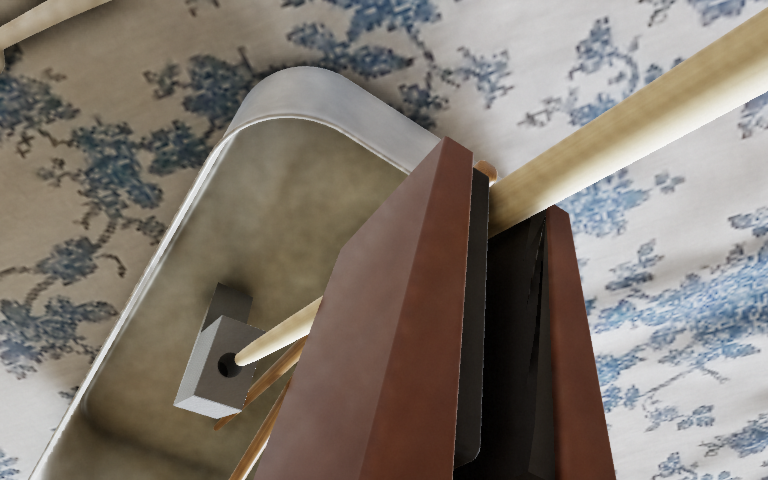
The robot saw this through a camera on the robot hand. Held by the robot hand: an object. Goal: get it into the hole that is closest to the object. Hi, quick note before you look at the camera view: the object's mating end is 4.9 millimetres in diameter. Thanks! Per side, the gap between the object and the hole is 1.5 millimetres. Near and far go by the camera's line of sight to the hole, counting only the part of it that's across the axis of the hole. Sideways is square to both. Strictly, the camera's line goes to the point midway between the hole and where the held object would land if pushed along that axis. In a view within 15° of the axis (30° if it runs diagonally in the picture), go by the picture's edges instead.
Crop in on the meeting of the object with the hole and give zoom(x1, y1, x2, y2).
zoom(180, 310, 280, 410)
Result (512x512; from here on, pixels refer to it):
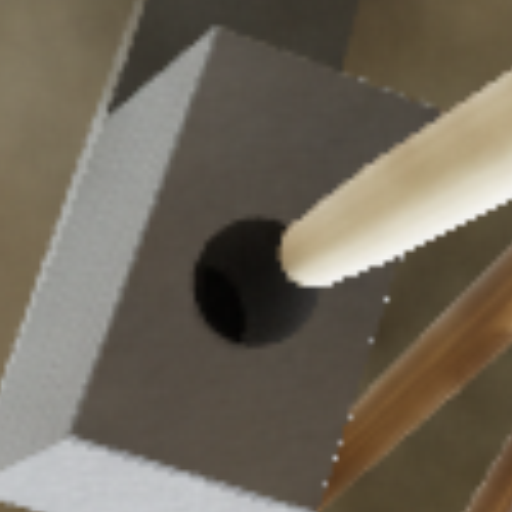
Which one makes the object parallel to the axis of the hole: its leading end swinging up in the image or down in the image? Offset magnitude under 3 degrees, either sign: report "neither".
neither
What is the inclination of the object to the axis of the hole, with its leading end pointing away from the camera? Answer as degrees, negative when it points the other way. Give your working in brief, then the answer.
If it were straight, the object would be seen about 18° from end-on
It's seen about 17° from end-on
Its rear end leans 18 - 17 = 1° towards the camera, so its leading end points away from the camera
So: 1
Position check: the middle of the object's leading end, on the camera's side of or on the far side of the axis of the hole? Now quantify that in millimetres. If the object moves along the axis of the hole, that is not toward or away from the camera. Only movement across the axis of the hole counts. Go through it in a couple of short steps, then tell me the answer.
Leading end at (309, 255), hole at (257, 281)
Gap along the axis ≈ 20.7 mm
Pushed straight in, it lands at (213, 308)
Its miss has a component of 51.3 px towards the camera
Scale that way ≈ 16.26 px/mm
Offset = 51.3 / 16.26 = 3.2 mm
So: 3.2 mm to the camera's side
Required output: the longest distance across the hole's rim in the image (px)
130
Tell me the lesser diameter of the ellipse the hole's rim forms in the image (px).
126
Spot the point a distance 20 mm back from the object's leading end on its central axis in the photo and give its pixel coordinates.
(415, 192)
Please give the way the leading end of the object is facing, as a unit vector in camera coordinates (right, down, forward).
[-0.47, 0.33, 0.82]
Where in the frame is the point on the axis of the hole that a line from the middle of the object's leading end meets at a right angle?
(356, 226)
